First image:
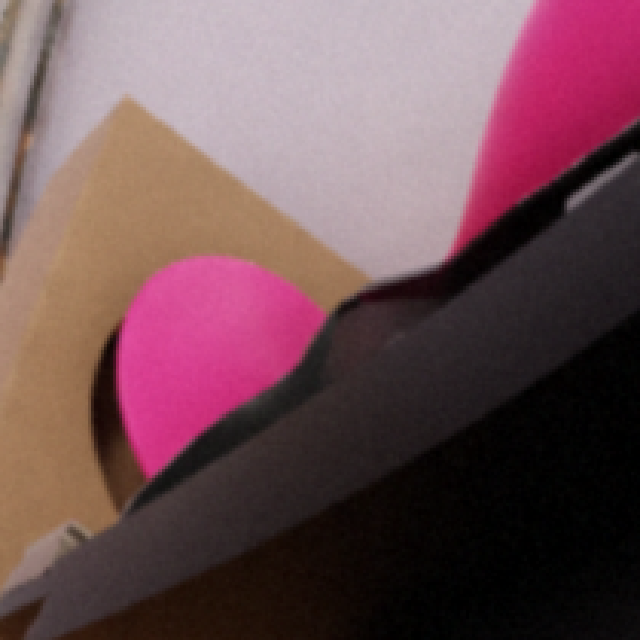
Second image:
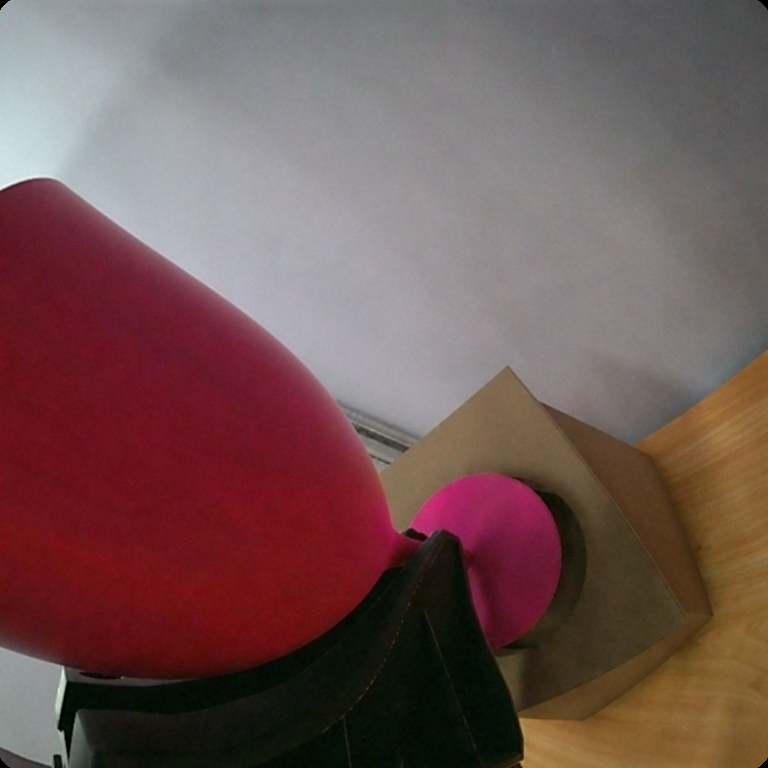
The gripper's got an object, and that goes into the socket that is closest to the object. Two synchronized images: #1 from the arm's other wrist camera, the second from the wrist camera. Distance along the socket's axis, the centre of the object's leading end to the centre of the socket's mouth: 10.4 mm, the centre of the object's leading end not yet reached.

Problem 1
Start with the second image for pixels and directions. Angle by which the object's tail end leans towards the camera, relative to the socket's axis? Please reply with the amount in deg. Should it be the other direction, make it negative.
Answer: -1
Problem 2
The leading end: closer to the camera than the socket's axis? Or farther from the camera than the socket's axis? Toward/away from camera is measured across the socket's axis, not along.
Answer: farther
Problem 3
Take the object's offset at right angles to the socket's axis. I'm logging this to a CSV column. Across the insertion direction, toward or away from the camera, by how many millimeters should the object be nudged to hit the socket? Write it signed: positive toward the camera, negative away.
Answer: 5
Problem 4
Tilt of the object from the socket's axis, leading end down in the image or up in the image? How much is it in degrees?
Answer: 1° up
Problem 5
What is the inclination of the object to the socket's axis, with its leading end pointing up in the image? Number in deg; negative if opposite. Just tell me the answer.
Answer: +1
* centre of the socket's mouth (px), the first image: (248, 447)
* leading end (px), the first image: (268, 411)
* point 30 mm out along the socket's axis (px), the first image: (346, 397)
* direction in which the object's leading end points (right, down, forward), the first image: [-0.69, 0.55, 0.46]
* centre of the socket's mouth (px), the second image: (494, 565)
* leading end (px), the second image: (473, 561)
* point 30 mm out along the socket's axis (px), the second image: (458, 560)
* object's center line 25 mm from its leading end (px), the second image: (438, 556)
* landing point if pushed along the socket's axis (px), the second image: (484, 563)
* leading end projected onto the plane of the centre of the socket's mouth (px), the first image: (237, 428)
